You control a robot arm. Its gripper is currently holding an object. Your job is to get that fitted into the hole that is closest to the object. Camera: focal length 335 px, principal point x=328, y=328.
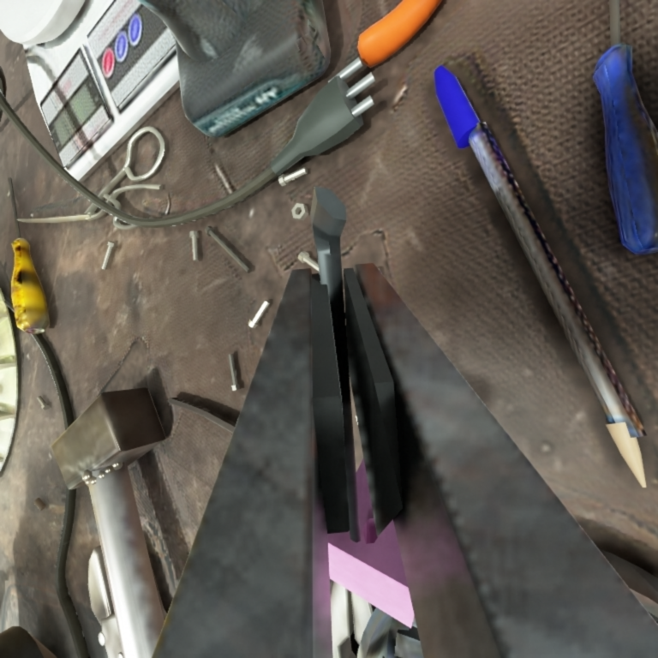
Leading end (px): x=357, y=541
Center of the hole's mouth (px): x=371, y=530
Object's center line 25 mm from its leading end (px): x=346, y=437
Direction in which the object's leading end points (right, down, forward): [0.11, 0.98, 0.19]
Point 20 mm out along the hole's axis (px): x=370, y=482
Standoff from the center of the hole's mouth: 1.0 mm
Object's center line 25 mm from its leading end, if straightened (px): x=353, y=480
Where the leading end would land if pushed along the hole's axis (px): x=358, y=543
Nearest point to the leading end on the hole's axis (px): x=371, y=527
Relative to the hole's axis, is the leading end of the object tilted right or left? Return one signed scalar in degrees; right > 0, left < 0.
2.9
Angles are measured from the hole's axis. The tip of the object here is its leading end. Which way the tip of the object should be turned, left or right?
It should be turned to the left.
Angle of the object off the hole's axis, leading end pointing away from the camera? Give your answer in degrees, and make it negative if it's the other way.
-24.9
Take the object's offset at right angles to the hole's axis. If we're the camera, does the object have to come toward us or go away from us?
away from us
